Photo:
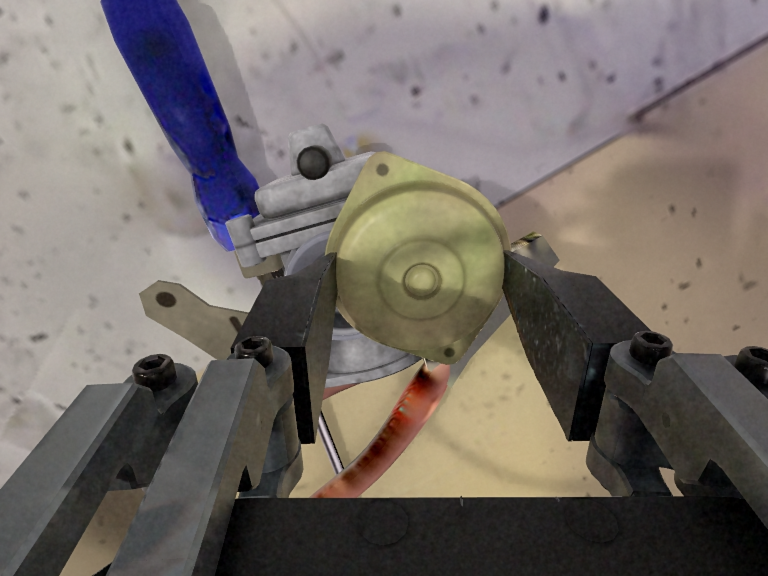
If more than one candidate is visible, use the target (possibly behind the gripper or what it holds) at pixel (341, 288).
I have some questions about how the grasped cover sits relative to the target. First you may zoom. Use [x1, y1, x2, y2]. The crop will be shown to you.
[260, 10, 680, 430]
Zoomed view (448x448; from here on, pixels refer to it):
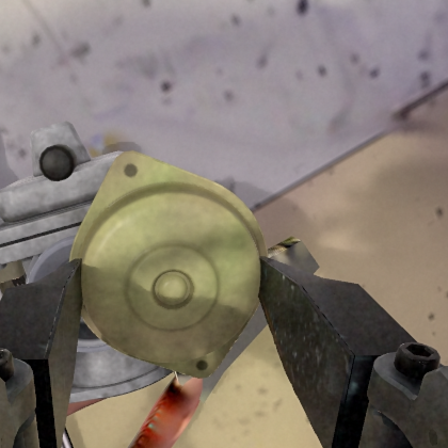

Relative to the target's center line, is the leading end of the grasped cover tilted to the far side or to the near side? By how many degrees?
near side, 3°

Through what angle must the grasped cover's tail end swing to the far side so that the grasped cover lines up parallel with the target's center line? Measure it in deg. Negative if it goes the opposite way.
-3

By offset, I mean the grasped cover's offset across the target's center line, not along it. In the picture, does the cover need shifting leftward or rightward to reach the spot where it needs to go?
It needs shifting leftward.

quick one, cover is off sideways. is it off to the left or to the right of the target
to the right

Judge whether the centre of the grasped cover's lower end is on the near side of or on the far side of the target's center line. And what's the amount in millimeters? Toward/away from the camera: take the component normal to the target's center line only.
near side, 7.1 mm

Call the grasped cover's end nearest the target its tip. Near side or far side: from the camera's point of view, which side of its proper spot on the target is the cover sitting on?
Near side
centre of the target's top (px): [87, 297]
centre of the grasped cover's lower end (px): [168, 274]
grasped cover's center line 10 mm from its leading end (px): [172, 287]
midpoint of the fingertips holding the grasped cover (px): [168, 267]
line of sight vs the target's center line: 19°
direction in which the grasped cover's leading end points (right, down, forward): [-0.02, -0.37, 0.93]
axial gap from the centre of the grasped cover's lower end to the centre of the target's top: 5.9 mm
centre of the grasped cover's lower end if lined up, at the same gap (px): [86, 304]
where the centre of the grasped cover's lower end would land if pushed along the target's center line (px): [166, 268]
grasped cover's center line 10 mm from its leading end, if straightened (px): [172, 285]
